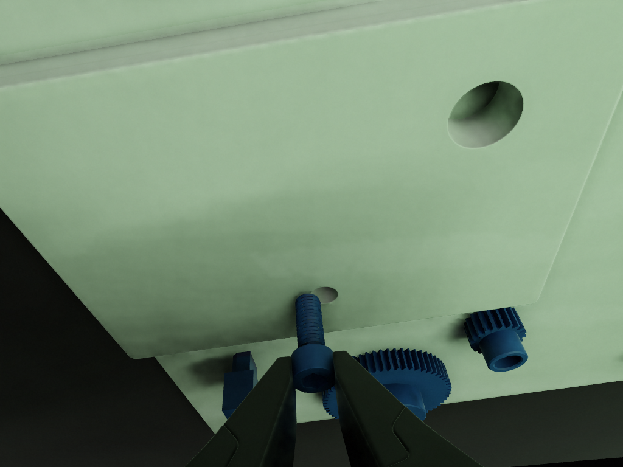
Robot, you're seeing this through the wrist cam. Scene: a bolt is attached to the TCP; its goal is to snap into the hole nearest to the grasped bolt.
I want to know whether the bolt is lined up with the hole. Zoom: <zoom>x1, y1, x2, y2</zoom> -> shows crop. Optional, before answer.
<zoom>230, 260, 380, 410</zoom>
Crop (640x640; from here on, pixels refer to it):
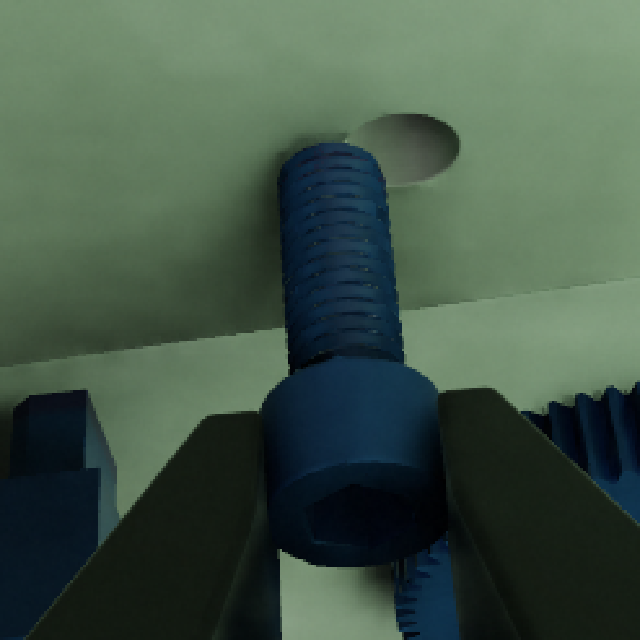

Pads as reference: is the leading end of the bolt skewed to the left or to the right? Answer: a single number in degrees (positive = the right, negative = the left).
-1

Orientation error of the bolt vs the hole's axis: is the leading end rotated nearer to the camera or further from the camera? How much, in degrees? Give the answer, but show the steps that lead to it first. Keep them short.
Leading end at (331, 178)
20 mm back along its center line: (351, 404)
If it were straight, that would be at (351, 417)
The difference has a component of 12.3 px nearer to the camera
At about 7.47 px/mm, that's 12.3 / 7.47 = 1.6 mm
Its tail end leans asin(1.6 / 20) = 5° that way, so its leading end points further from the camera
=> further, 5 degrees
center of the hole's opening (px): (400, 152)
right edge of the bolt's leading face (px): (384, 172)
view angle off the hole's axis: 53 degrees
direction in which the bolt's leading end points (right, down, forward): [-0.08, -0.64, 0.76]
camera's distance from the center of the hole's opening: 14.4 cm
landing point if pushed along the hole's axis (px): (329, 156)
